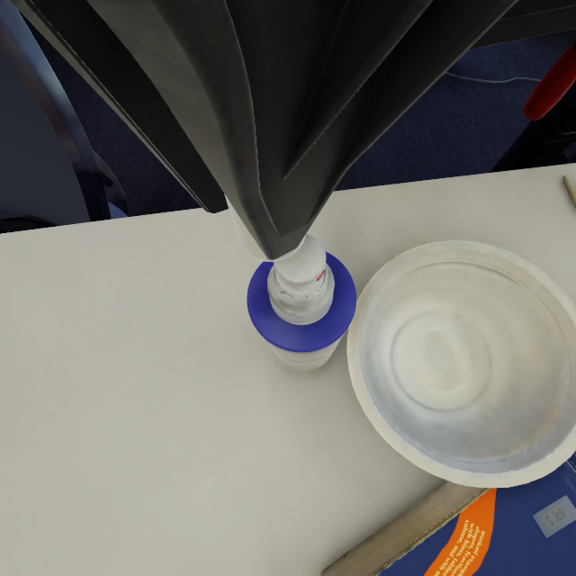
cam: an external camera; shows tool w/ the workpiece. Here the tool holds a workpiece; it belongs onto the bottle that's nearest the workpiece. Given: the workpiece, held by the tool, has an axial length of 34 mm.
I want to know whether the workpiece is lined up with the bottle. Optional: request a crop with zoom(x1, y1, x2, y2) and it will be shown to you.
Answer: zoom(180, 150, 370, 340)
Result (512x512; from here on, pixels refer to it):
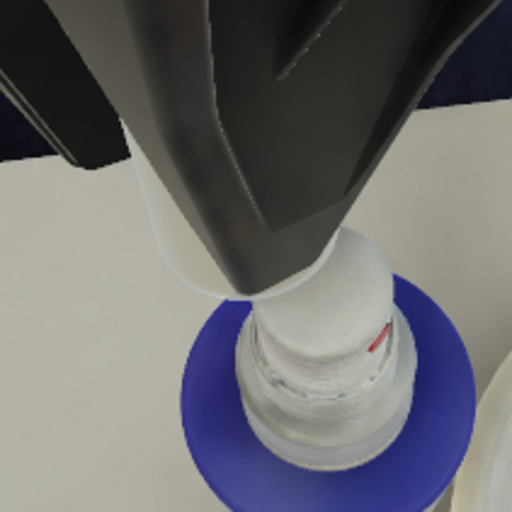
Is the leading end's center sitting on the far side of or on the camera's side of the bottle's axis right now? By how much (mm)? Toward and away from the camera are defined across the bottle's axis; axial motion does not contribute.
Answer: far side, 9 mm
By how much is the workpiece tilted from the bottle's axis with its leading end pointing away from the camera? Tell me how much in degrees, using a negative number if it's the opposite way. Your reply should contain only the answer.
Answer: -8
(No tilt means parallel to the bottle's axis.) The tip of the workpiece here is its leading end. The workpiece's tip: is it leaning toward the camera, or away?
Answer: toward
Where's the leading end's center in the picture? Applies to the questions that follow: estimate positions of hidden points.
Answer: [247, 219]
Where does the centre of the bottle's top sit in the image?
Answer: [321, 286]
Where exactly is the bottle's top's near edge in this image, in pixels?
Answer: [333, 355]
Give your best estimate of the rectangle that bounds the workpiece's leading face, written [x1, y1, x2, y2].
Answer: [155, 144, 339, 301]
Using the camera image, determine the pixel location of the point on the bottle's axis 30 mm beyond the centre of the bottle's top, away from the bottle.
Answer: [313, 164]
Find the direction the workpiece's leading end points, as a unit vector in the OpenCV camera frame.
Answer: [0.04, 0.42, 0.91]
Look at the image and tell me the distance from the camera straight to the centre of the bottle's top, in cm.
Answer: 11.6 cm
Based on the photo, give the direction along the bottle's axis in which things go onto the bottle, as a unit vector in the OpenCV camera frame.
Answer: [0.06, 0.28, 0.96]
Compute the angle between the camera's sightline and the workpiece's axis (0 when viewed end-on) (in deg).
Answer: 34°
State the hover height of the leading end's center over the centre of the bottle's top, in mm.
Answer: 3 mm
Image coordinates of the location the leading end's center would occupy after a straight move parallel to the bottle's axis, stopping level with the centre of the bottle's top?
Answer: [249, 229]
